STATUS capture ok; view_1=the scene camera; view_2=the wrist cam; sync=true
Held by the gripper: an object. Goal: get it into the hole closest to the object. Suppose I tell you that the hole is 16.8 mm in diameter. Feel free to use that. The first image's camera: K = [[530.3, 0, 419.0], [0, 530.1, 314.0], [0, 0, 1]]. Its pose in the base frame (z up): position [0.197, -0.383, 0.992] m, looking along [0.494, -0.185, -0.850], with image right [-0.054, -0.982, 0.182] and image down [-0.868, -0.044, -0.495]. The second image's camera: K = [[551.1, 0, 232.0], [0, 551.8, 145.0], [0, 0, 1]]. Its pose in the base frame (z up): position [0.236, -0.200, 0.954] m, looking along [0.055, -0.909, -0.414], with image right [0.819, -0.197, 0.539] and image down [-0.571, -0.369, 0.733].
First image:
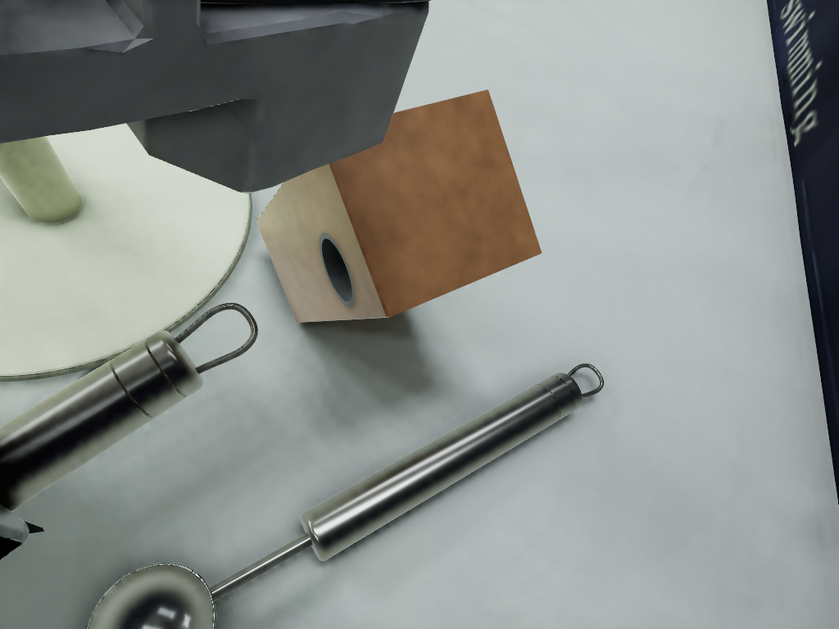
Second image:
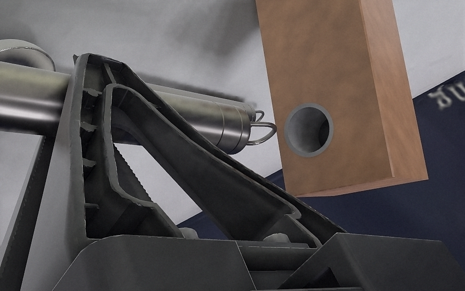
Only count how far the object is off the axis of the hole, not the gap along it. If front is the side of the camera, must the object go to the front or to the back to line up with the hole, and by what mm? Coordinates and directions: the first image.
To the back, 3.4 mm.

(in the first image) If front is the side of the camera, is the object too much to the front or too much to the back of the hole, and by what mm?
Too much to the front, 3.4 mm.

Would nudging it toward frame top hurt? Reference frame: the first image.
No

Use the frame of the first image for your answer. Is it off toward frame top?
No

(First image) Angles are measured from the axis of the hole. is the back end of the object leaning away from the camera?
yes

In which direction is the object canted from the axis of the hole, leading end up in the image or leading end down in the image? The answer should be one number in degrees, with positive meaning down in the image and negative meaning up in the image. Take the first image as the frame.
-12
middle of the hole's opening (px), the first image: (336, 270)
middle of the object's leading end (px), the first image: (252, 315)
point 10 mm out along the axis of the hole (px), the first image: (299, 284)
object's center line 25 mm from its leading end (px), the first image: (149, 379)
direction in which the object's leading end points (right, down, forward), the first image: [0.78, -0.55, 0.29]
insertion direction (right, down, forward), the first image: [0.84, -0.36, 0.39]
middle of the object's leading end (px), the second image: (270, 136)
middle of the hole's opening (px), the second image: (308, 129)
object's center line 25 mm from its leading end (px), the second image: (215, 127)
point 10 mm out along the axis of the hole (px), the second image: (295, 127)
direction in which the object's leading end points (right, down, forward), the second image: [0.72, 0.09, 0.69]
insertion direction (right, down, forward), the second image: [0.55, 0.06, 0.83]
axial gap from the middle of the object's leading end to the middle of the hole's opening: 23.4 mm
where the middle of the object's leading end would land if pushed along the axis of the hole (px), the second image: (302, 140)
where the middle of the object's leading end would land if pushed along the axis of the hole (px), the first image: (344, 280)
